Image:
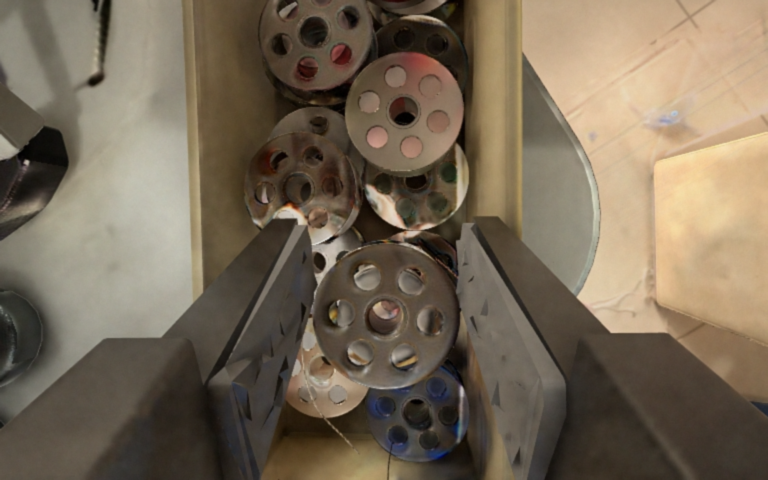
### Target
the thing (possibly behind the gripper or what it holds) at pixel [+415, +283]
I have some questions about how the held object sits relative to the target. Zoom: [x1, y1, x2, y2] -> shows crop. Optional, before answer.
[260, 170, 530, 440]
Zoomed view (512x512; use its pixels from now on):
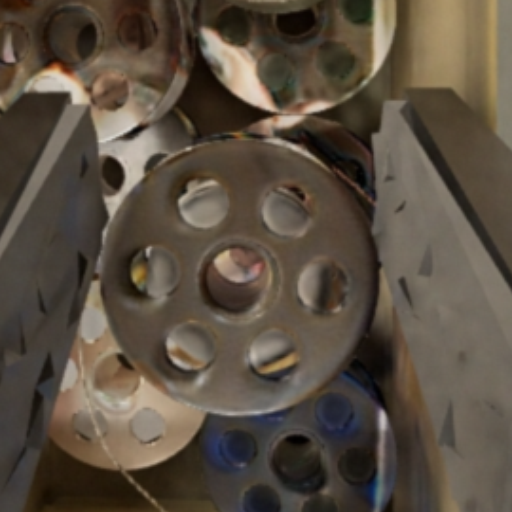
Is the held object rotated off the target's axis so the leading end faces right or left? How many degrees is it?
left, 4°
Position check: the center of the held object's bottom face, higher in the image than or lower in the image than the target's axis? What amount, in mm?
lower, 2 mm
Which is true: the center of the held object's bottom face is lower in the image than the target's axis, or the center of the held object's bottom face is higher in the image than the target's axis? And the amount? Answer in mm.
lower, 2 mm
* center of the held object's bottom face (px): (240, 254)
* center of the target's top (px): (295, 214)
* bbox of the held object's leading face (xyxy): [119, 132, 362, 373]
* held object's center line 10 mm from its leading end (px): (239, 277)
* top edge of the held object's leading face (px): (240, 132)
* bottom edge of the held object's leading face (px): (240, 373)
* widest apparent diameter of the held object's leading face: 245 px
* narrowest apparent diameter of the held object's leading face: 240 px
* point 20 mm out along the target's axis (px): (295, 239)
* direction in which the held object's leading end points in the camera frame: [0.02, -0.06, 1.00]
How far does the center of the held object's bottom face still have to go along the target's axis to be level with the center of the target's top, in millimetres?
Unclear from nearly end-on: probably 11 to 22 mm. A look from the side would settle it.
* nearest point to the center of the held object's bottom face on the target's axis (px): (295, 237)
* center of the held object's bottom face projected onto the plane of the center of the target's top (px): (251, 228)
